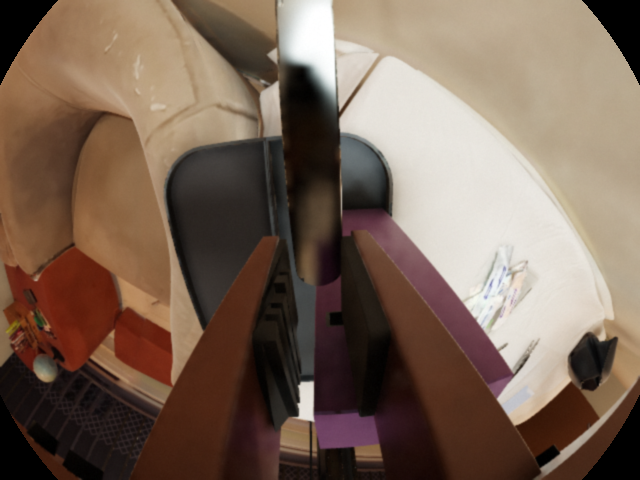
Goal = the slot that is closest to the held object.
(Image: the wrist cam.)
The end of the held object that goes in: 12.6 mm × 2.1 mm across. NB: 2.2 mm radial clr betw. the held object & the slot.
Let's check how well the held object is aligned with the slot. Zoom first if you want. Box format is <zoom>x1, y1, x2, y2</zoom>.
<zoom>180, 130, 420, 370</zoom>
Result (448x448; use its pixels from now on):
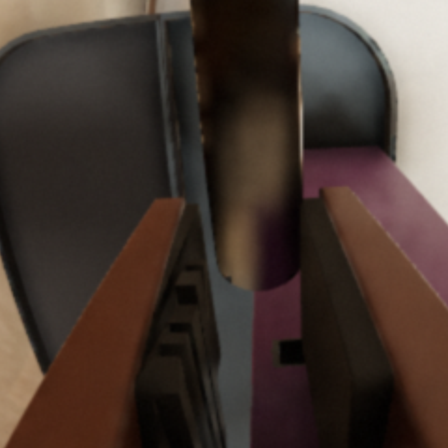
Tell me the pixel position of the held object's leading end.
(261, 286)
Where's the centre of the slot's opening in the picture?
(328, 349)
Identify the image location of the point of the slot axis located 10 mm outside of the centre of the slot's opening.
(329, 301)
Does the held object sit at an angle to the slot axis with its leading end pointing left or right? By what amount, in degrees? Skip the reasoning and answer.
left, 2°
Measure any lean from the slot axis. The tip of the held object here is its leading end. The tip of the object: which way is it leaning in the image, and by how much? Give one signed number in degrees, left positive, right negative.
2°
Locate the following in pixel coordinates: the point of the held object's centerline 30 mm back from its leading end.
(250, 101)
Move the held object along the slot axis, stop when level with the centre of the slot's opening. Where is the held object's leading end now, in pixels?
(266, 353)
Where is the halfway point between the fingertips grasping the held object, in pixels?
(257, 278)
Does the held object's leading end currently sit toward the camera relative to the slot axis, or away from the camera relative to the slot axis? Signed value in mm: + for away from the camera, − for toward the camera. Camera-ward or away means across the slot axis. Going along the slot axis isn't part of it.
-0.7
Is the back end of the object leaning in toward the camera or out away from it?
toward
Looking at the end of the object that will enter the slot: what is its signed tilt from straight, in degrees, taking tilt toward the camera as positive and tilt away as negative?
-12°
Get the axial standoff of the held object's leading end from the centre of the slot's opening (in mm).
13.9 mm
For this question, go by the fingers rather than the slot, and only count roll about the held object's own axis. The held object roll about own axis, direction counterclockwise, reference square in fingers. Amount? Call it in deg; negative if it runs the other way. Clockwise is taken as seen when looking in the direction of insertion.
0
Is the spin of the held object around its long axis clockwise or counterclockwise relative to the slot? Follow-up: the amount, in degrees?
counterclockwise, 2°
